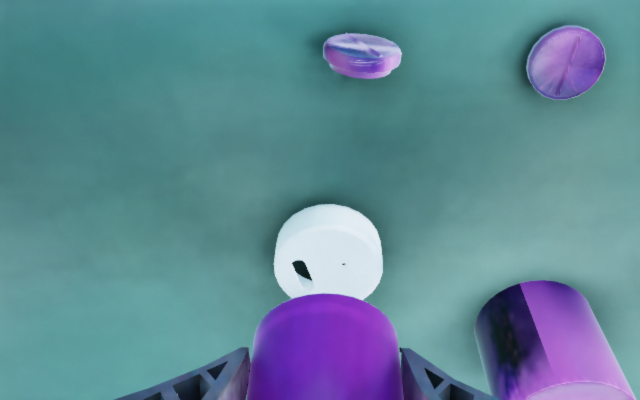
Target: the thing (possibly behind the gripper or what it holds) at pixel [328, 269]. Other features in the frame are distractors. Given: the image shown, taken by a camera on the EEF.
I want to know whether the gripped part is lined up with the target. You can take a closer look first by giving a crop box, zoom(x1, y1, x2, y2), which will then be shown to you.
zoom(190, 140, 450, 400)
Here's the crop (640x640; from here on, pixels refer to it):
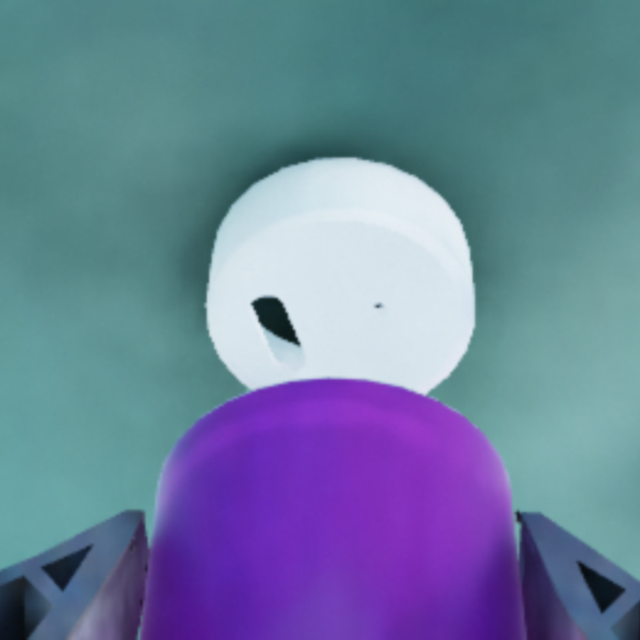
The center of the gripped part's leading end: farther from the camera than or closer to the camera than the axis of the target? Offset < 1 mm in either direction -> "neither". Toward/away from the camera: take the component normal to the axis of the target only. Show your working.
Leading end at (334, 499), target at (340, 319)
Gap along the axis ≈ 17.1 mm
Pushed straight on, it lands at (335, 357)
Its miss has a component of 37.7 px farther from the camera
Scale that way ≈ 9.11 px/mm
Offset = 37.7 / 9.11 = 4.1 mm
Answer: Farther
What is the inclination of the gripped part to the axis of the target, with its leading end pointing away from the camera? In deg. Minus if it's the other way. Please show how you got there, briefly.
If it were straight, the gripped part would be seen about 45° from end-on
It's seen about 50° from end-on
Its back end leans 50 - 45 = 5° farther from the camera, so its leading end points closer to the camera
Answer: -5
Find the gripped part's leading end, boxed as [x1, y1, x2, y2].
[158, 375, 509, 607]
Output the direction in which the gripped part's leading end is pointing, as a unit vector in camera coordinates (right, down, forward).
[0.01, -0.61, 0.79]
